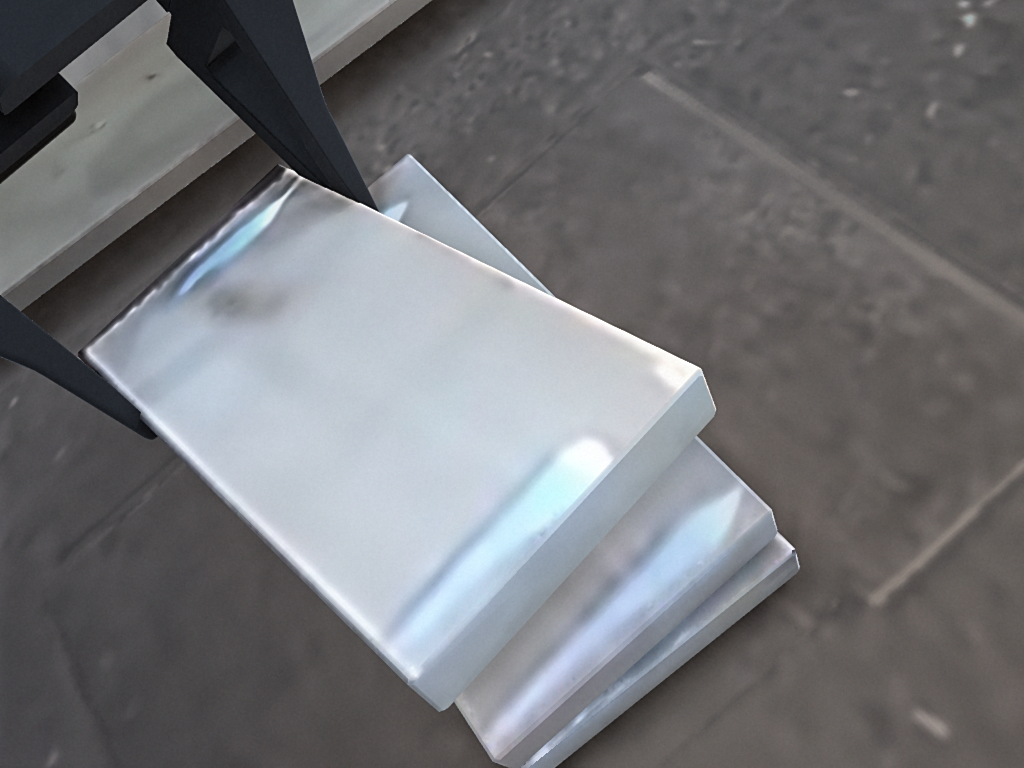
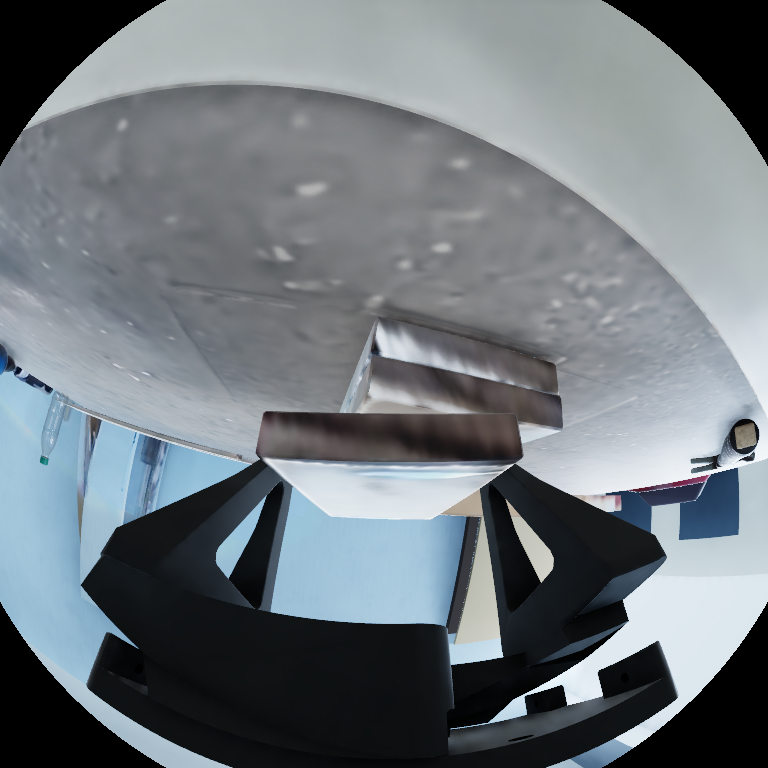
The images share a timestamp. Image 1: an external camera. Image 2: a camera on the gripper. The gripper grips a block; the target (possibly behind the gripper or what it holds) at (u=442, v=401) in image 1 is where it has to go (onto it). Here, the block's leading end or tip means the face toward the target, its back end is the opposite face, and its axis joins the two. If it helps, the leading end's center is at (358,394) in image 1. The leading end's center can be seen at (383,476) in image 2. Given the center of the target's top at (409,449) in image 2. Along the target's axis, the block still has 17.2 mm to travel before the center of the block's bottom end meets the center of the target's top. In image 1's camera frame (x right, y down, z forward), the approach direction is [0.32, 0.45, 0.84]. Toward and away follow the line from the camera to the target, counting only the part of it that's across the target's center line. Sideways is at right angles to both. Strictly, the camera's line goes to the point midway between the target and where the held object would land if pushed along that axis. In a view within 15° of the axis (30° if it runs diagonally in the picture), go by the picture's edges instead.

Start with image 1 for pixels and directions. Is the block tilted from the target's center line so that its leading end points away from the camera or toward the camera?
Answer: Toward

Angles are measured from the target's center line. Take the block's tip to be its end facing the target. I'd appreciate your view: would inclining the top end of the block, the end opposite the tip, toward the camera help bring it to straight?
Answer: Yes

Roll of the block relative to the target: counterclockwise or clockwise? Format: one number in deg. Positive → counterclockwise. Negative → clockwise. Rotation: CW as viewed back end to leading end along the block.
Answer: 12

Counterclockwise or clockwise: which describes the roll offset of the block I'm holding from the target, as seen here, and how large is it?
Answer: Counterclockwise, 12°.

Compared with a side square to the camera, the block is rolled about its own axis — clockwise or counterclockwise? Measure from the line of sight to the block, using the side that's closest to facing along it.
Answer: Counterclockwise
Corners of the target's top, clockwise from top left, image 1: (200,320), (409,150), (780,515), (492,763)
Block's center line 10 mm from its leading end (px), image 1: (337,368)
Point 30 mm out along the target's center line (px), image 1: (392,343)
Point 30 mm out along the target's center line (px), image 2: (403,503)
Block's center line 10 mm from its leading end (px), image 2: (383,495)
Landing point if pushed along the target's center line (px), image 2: (387,444)
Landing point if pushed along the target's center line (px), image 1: (389,424)
